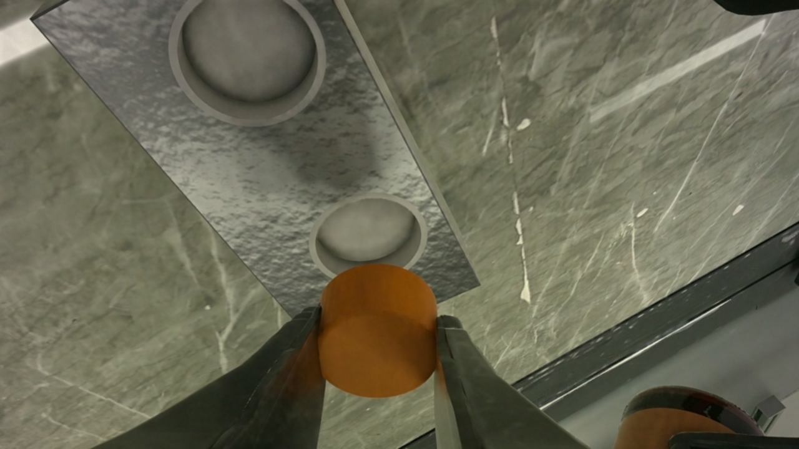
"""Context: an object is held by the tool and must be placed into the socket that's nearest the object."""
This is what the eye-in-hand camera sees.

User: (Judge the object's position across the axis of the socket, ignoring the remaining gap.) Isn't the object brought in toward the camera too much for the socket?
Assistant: Yes
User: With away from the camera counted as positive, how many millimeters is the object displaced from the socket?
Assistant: -7.8 mm
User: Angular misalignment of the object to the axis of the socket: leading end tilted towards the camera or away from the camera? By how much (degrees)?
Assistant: Away, 5 degrees
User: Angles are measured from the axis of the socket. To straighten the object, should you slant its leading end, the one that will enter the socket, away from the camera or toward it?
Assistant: toward
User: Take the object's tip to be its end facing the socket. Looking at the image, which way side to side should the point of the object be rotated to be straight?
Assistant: Left
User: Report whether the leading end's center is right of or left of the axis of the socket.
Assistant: Left
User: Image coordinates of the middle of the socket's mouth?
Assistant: (368, 241)
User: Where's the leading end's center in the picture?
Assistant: (378, 310)
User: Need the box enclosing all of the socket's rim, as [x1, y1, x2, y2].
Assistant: [315, 198, 421, 280]
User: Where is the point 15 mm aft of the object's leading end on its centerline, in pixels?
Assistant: (376, 356)
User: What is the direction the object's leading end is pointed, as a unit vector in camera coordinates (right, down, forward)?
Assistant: [-0.01, -0.56, 0.83]
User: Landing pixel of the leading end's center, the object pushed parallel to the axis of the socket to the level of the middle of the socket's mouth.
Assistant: (361, 221)
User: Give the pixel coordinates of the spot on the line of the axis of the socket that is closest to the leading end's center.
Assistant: (386, 331)
